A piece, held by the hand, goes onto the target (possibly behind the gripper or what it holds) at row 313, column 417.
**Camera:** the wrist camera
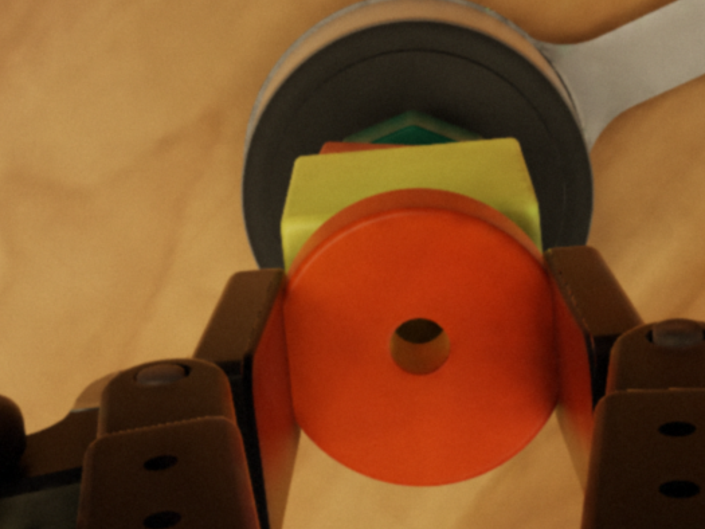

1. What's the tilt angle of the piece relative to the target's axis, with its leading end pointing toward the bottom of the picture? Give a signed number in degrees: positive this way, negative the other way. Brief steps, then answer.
Leading end at (418, 320)
10 mm back along its center line: (420, 351)
If it were straight, that would be at (419, 340)
The difference has a component of 11.4 px toward the bottom of the picture
At about 8.12 px/mm, that's 11.4 / 8.12 = 1.4 mm
Its tail end leans asin(1.4 / 10) = 8° that way, so its leading end points toward the top of the picture
Answer: -8
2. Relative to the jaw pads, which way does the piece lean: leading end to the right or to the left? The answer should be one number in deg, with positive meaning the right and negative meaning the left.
0
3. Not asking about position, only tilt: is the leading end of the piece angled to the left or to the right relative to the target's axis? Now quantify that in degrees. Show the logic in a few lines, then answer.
Leading end at (418, 320)
10 mm back along its center line: (420, 351)
If it were straight, that would be at (419, 340)
The difference has a component of 0.9 px to the right
At about 8.25 px/mm, that's 0.9 / 8.25 = 0.1 mm
Its tail end leans asin(0.1 / 10) = 1° that way, so its leading end points to the left
Answer: left, 1 degree
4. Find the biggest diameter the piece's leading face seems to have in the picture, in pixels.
282 px
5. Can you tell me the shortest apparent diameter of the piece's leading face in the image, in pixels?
264 px
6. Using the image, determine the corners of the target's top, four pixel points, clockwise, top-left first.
(278, 219), (538, 197), (557, 408), (299, 427)
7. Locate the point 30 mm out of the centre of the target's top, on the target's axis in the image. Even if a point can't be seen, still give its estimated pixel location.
(419, 377)
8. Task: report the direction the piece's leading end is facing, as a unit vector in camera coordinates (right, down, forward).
[0.05, -0.19, 0.98]
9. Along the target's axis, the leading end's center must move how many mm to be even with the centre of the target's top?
Can't tell exactly when looking along the axis: roughly 0 to 16 mm. A side view would help.
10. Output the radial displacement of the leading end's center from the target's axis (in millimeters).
0.3 mm
